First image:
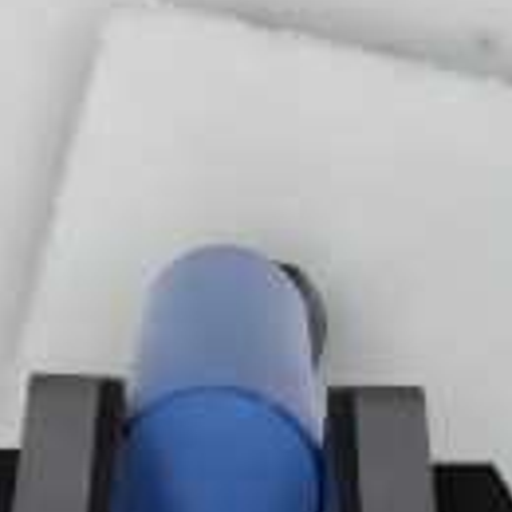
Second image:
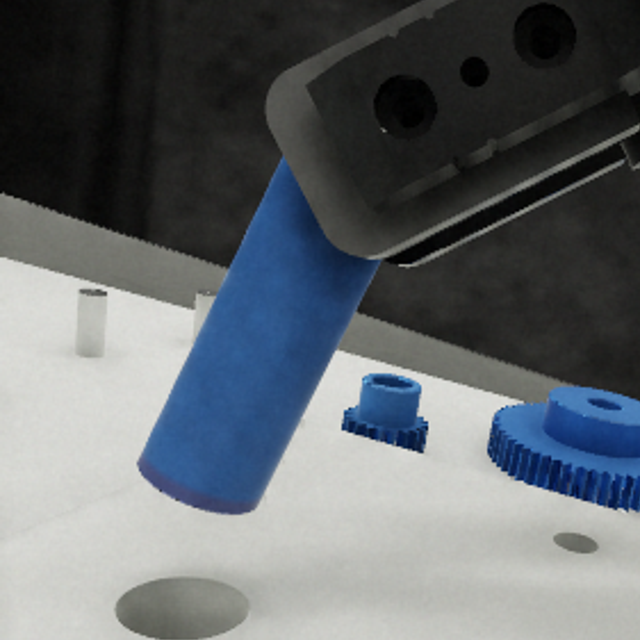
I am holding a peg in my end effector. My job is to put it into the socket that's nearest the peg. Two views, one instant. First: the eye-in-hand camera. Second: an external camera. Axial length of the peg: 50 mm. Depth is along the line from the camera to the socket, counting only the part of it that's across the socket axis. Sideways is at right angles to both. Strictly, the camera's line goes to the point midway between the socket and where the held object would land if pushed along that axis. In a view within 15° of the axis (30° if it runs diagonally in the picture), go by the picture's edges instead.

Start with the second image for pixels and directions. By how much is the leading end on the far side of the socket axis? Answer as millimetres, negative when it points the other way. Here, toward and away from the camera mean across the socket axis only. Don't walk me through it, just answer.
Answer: 0.1
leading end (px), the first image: (223, 324)
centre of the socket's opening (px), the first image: (246, 329)
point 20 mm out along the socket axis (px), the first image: (218, 321)
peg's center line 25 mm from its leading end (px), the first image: (221, 395)
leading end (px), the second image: (198, 486)
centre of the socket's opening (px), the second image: (184, 606)
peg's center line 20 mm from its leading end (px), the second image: (263, 354)
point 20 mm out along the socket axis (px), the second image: (197, 474)
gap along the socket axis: 18.2 mm
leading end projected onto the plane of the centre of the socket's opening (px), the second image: (186, 605)
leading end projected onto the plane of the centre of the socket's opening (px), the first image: (248, 331)
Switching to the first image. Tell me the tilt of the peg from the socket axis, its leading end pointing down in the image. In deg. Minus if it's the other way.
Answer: -16
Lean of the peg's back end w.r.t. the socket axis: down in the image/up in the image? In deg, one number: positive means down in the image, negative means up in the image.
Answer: 16
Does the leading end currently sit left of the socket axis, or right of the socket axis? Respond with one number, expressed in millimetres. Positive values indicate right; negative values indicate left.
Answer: 0.2
